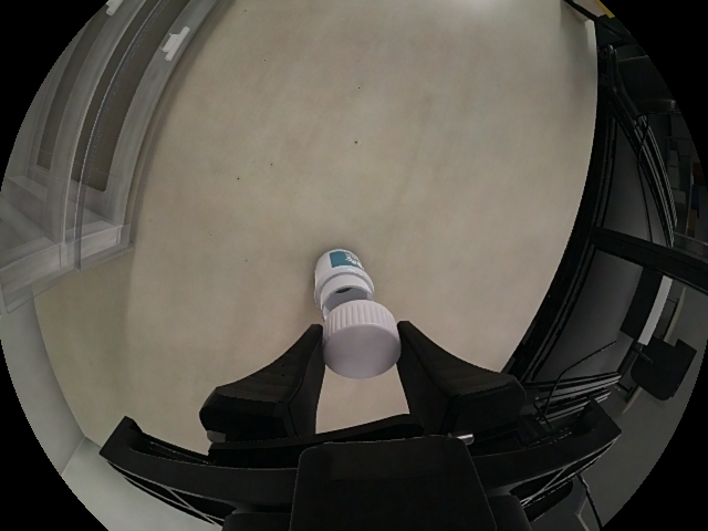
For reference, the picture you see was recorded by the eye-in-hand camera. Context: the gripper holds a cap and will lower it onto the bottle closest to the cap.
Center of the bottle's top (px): [349, 311]
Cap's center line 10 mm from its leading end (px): [360, 343]
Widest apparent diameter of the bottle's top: 56 px
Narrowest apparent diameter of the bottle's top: 49 px
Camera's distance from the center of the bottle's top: 13.6 cm
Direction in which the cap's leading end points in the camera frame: [-0.05, -0.41, 0.91]
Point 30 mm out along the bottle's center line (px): [358, 342]
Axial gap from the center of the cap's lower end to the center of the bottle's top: 15.3 mm
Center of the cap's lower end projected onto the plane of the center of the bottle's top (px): [354, 315]
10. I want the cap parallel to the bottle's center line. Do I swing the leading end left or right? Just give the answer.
Left
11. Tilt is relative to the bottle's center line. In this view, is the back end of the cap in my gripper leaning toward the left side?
Yes
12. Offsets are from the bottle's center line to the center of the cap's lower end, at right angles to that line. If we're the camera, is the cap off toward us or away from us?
away from us
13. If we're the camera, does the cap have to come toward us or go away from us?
toward us
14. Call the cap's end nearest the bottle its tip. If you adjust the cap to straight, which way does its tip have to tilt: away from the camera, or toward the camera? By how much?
Away from the camera, 5 degrees
